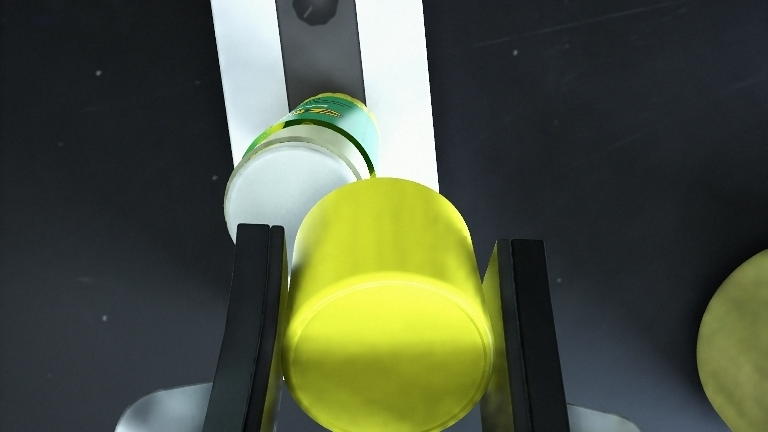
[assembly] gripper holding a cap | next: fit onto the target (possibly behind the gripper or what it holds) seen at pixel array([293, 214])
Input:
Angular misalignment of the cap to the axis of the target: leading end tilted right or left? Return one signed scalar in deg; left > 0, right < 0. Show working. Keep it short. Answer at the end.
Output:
Leading end at (383, 257)
20 mm back along its center line: (386, 327)
If it were straight, that would be at (382, 293)
The difference has a component of 4.1 px right
At about 6.81 px/mm, that's 4.1 / 6.81 = 0.6 mm
Its tail end leans asin(0.6 / 20) = 2° that way, so its leading end points left
Answer: 2

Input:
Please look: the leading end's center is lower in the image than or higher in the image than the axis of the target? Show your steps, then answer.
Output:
Leading end at (383, 257), target at (293, 214)
Gap along the axis ≈ 9.0 mm
Pushed straight on, it lands at (383, 244)
Its miss has a component of 29.8 px toward the bottom of the picture
Scale that way ≈ 5.4 px/mm
Offset = 29.8 / 5.4 = 5.5 mm
Answer: Lower

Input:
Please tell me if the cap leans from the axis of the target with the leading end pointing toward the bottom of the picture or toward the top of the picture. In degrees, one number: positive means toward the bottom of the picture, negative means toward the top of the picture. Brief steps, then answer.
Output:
Leading end at (383, 257)
20 mm back along its center line: (386, 327)
If it were straight, that would be at (382, 293)
The difference has a component of 35.6 px toward the bottom of the picture
At about 6.49 px/mm, that's 35.6 / 6.49 = 5.5 mm
Its tail end leans asin(5.5 / 20) = 16° that way, so its leading end points toward the top of the picture
Answer: -16

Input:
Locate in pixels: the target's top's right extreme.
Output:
(363, 214)

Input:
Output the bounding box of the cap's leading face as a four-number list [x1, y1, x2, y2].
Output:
[293, 176, 471, 329]

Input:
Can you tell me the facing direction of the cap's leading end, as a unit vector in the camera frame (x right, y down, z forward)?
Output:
[-0.03, -0.47, 0.88]

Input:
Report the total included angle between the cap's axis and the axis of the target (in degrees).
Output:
16°
